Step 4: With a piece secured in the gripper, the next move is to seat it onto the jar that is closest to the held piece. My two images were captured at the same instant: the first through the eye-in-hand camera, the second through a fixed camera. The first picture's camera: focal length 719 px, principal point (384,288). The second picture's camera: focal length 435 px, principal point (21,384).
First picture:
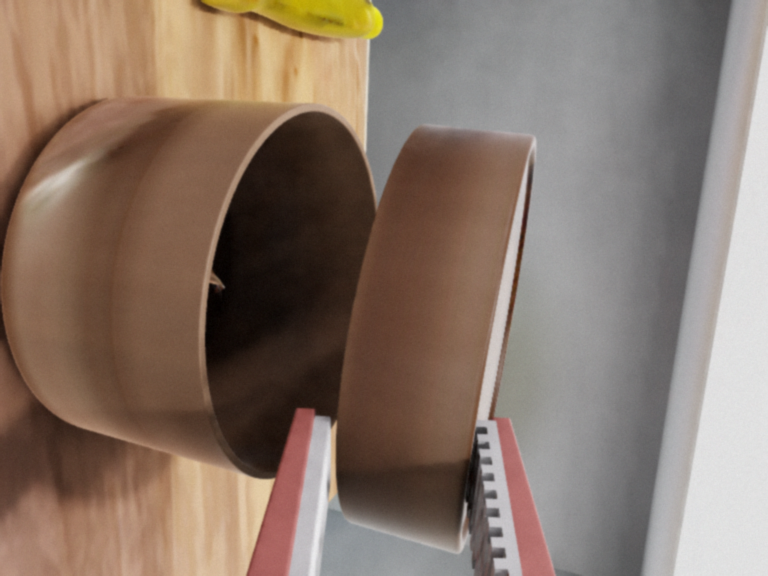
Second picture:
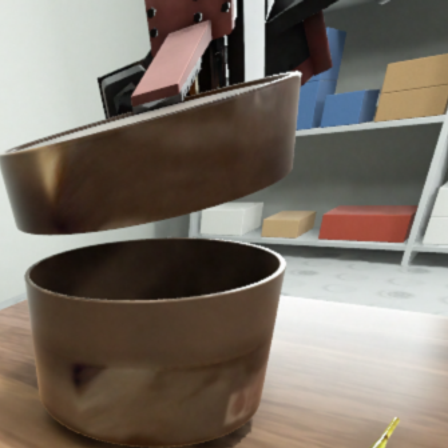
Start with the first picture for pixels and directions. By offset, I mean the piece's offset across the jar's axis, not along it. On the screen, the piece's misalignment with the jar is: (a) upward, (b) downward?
(b) downward

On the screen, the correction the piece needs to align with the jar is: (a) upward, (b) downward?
(a) upward

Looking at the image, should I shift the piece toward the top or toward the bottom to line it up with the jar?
Shift it toward the top of the image.

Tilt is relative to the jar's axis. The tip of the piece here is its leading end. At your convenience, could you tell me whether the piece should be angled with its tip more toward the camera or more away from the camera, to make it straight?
Away

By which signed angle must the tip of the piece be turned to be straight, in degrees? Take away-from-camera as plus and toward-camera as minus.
+8.0°

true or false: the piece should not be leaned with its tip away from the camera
false
